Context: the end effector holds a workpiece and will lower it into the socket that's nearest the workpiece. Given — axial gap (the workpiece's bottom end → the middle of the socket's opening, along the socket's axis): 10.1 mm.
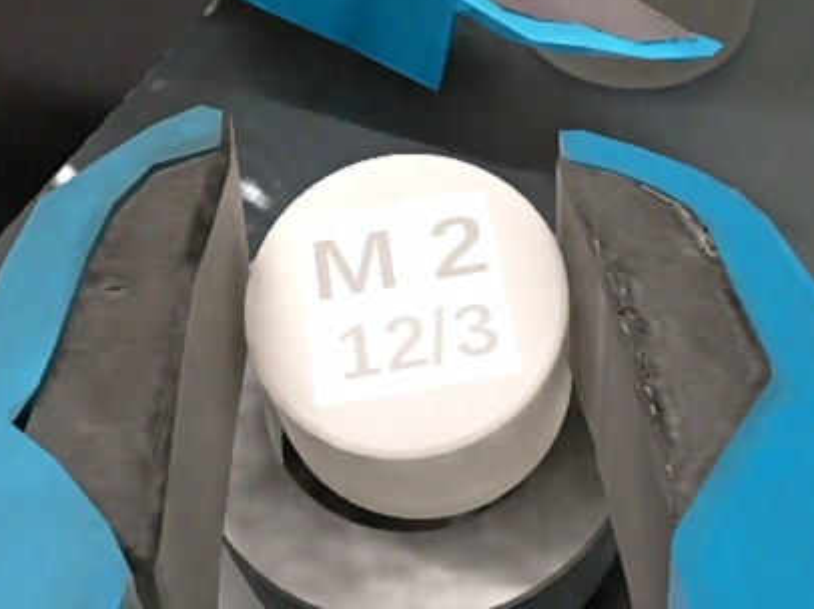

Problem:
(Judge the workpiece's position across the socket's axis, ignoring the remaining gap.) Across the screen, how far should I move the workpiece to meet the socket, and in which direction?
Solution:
2 mm to the left
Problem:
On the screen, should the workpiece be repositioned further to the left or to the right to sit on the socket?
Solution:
It should be repositioned further to the left.
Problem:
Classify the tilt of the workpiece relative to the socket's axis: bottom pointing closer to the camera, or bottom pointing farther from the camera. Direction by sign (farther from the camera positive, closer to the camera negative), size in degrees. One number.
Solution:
6.6
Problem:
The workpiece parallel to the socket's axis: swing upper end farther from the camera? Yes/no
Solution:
yes
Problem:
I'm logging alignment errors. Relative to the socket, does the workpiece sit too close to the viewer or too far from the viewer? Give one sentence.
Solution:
It sits too close to the viewer.
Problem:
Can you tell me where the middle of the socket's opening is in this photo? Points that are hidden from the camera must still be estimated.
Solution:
(411, 383)
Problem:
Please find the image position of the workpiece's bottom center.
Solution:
(423, 366)
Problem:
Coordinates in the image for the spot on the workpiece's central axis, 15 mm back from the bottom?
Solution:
(413, 328)
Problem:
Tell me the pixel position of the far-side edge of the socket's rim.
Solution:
(391, 258)
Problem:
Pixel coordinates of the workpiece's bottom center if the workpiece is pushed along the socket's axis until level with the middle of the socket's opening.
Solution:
(427, 396)
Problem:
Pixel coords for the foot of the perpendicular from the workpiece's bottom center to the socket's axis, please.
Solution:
(406, 353)
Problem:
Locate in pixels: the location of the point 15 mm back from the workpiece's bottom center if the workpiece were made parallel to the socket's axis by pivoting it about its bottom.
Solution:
(415, 316)
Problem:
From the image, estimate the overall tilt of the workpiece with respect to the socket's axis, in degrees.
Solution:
6.9
